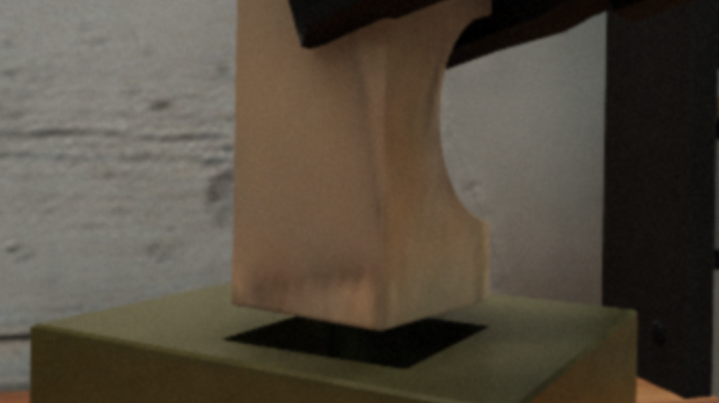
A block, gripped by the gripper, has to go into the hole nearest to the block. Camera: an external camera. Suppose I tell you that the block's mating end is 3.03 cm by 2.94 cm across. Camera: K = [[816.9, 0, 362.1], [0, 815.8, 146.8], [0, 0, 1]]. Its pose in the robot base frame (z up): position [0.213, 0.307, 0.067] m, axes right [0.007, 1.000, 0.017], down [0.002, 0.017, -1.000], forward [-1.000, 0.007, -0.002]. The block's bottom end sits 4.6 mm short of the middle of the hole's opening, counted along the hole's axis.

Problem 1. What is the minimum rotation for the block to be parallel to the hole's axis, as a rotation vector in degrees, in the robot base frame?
[0, 0, 0]
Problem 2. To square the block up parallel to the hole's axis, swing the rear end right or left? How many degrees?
0°
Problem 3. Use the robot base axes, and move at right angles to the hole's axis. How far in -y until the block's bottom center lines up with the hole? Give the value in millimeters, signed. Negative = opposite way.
0
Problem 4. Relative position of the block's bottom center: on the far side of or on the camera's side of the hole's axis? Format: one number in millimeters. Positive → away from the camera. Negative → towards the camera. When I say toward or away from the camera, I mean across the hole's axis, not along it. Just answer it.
0
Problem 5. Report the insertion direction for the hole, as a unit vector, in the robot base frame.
[0.00, 0.00, -1.00]
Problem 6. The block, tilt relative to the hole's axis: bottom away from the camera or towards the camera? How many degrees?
0°
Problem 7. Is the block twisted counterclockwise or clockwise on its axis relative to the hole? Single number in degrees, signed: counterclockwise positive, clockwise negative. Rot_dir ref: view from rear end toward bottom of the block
-9
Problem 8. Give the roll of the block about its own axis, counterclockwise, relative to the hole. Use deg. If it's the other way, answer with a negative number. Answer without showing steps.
-9
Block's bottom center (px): (362,303)
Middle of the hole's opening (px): (361,332)
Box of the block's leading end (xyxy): [230, 281, 489, 333]
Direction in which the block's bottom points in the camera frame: [-0.01, 1.00, 0.00]
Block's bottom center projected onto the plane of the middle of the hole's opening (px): (362,332)
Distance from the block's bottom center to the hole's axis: 0 mm
